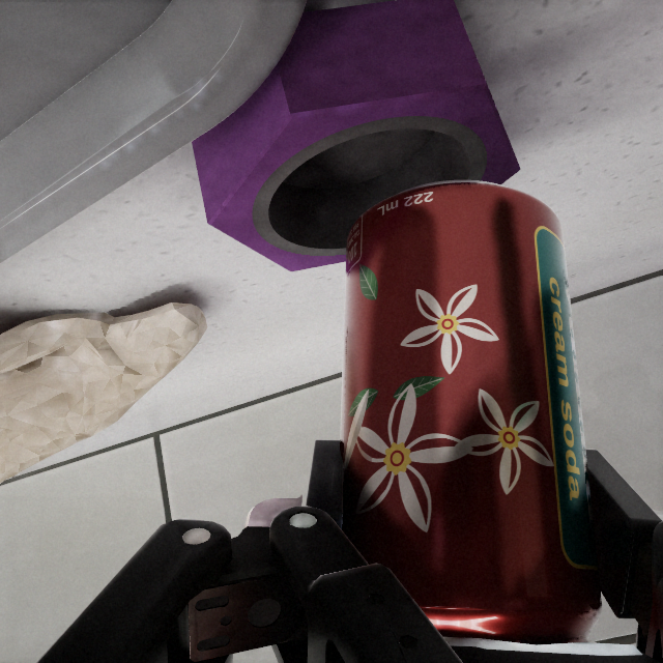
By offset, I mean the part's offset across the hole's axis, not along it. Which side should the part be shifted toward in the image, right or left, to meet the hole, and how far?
Left, 18.8 mm
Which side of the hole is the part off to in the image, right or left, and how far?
Right, 18.8 mm
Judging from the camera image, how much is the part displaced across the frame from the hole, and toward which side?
18.8 mm toward the right
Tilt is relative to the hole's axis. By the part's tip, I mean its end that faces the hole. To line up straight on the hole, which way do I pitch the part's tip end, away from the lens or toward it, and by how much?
Toward the lens, 6°
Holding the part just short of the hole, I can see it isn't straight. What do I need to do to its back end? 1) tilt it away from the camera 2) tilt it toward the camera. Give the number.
1
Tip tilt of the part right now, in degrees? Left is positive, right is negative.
-15°
